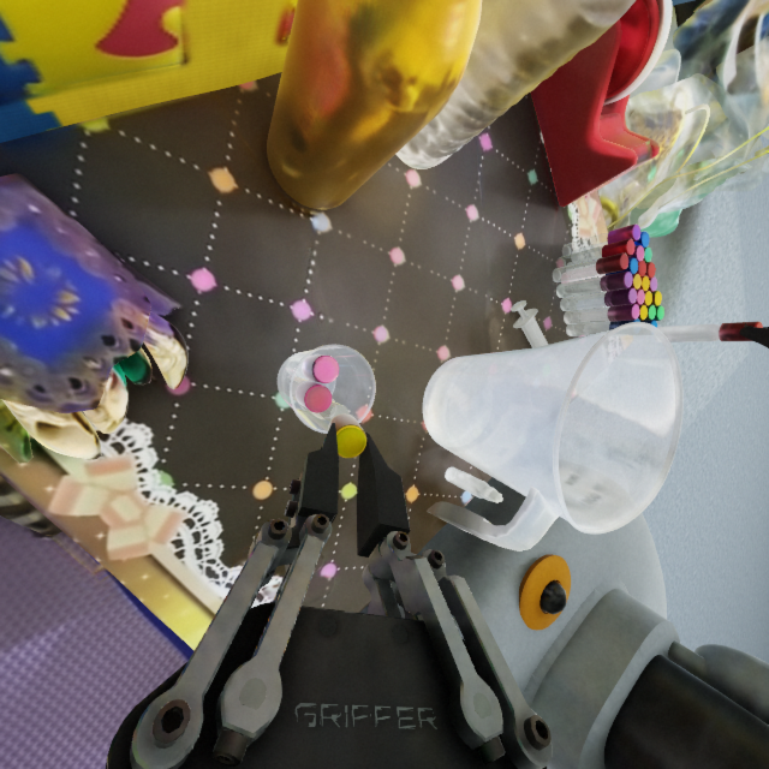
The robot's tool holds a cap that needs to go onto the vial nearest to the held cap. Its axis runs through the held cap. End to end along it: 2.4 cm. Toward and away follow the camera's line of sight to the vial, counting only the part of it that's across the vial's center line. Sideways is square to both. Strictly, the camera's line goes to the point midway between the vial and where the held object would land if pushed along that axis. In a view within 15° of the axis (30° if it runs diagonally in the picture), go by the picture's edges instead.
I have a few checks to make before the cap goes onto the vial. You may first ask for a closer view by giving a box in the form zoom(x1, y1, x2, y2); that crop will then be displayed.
zoom(280, 370, 410, 500)
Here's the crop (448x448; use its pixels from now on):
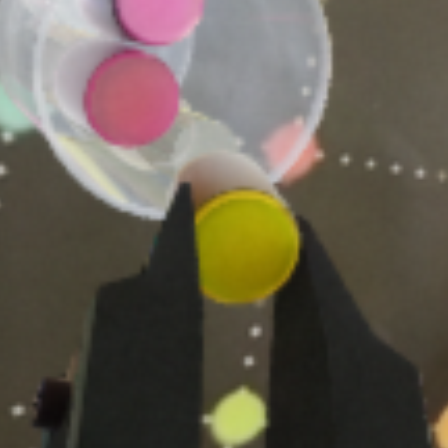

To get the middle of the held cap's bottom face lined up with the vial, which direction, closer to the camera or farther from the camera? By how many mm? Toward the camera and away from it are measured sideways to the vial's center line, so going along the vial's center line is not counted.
Farther, 3.3 mm

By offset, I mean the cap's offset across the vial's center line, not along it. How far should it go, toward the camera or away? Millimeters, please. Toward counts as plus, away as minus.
-3.3 mm

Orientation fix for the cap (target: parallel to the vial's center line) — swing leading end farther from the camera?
No

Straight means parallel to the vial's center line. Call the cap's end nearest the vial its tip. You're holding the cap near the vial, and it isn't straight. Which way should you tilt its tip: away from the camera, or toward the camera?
toward

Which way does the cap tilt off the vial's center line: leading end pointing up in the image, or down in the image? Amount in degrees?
Up, 9°

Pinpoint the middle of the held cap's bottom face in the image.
(219, 203)

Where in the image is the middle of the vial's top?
(205, 155)

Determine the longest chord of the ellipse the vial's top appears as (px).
72 px

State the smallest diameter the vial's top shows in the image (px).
65 px

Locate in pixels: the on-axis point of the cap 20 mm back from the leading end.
(238, 241)

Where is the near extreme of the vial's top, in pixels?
(176, 139)

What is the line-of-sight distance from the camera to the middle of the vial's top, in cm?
20.9 cm

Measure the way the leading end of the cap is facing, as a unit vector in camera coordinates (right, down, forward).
[-0.25, -0.14, 0.96]

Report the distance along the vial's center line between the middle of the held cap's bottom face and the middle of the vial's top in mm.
22.1 mm

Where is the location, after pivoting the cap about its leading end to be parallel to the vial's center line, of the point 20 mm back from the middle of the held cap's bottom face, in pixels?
(270, 231)

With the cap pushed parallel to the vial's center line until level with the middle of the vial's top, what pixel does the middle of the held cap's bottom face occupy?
(174, 177)
